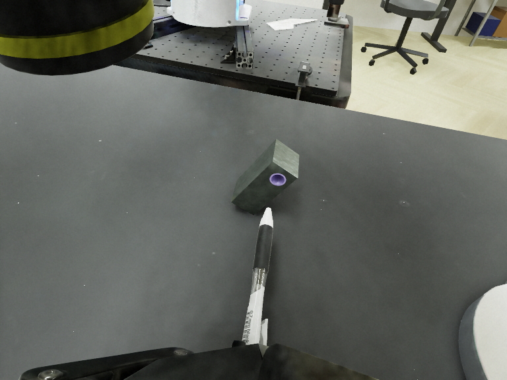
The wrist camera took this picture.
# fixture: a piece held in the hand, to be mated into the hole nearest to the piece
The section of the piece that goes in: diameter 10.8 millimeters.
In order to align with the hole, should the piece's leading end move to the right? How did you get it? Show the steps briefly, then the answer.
Leading end at [268, 208], hole at [277, 179]
Gap along the axis ≈ 33.3 mm
Pushed straight in, it lands at [272, 181]
Its miss has a component of 4.8 px to the left
Scale that way ≈ 1.15 px/mm
Offset = 4.8 / 1.15 = 4.2 mm
So: Yes

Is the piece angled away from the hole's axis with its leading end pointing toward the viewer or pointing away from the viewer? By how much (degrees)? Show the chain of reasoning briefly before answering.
If it were straight, the piece would be seen about 47° from end-on
It's seen about 52° from end-on
Its back end leans 52 - 47 = 5° away from the viewer, so its leading end points toward the viewer
So: Toward, 5 degrees

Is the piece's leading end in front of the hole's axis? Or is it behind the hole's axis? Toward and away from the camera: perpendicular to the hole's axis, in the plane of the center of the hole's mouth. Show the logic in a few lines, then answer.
Leading end at [268, 208], hole at [277, 179]
Gap along the axis ≈ 33.3 mm
Pushed straight in, it lands at [272, 181]
Its miss has a component of 2.3 px away from the viewer
Scale that way ≈ 0.86 px/mm
Offset = 2.3 / 0.86 = 2.7 mm
So: Behind

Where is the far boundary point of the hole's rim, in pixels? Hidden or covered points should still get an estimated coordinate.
[277, 184]

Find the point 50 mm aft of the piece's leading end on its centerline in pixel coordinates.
[260, 266]

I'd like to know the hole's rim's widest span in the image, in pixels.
13 px

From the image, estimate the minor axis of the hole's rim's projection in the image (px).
10 px

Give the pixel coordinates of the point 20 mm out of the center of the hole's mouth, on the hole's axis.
[275, 195]

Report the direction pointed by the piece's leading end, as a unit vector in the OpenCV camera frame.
[0.14, -0.74, 0.66]

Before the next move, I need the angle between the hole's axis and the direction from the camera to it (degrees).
41 degrees

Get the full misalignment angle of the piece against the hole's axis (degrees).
5 degrees
